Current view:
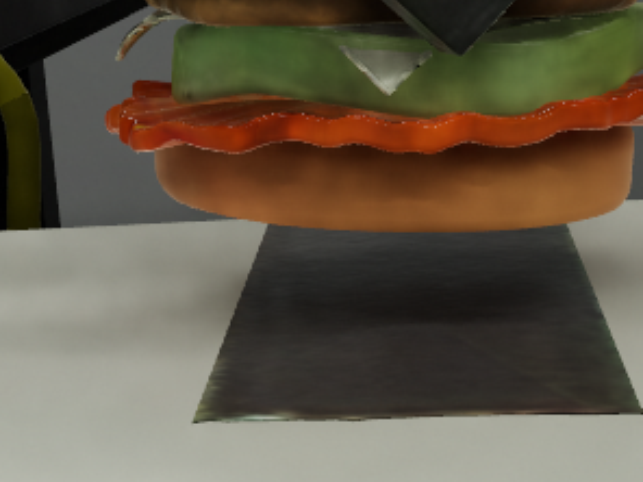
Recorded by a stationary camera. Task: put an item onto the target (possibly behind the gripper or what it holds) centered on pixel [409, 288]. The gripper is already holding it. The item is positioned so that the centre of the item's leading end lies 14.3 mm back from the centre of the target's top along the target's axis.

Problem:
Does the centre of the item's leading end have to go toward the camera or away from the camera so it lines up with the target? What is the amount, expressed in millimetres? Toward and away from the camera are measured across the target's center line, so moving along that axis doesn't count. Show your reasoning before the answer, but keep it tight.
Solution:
Lower end at [383, 190], target at [409, 288]
Gap along the axis ≈ 14.3 mm
Pushed straight on, it lands at [386, 281]
Its miss has a component of 8.9 px away from the camera
Scale that way ≈ 1.71 px/mm
Offset = 8.9 / 1.71 = 5.2 mm
So: Toward, 5.2 mm

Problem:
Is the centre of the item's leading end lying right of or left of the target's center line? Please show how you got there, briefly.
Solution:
Lower end at [383, 190], target at [409, 288]
Gap along the axis ≈ 14.3 mm
Pushed straight on, it lands at [386, 281]
Its miss has a component of 22.4 px left
Scale that way ≈ 6.78 px/mm
Offset = 22.4 / 6.78 = 3.3 mm
So: Left

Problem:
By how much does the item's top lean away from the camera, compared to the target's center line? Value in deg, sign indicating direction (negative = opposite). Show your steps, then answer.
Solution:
If it were straight, the item would be seen about 78° from end-on
It's seen about 80° from end-on
Its top leans 80 - 78 = 2° away from the camera, so its lower end points toward the camera
So: 2

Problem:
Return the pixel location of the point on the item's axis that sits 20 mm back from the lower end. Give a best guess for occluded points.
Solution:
[390, 57]

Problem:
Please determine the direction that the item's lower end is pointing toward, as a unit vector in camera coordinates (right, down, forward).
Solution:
[0.03, 0.96, 0.29]

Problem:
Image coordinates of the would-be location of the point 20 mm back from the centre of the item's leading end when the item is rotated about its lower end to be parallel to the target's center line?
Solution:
[378, 58]

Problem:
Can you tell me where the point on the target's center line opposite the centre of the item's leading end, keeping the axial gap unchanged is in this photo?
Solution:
[406, 196]
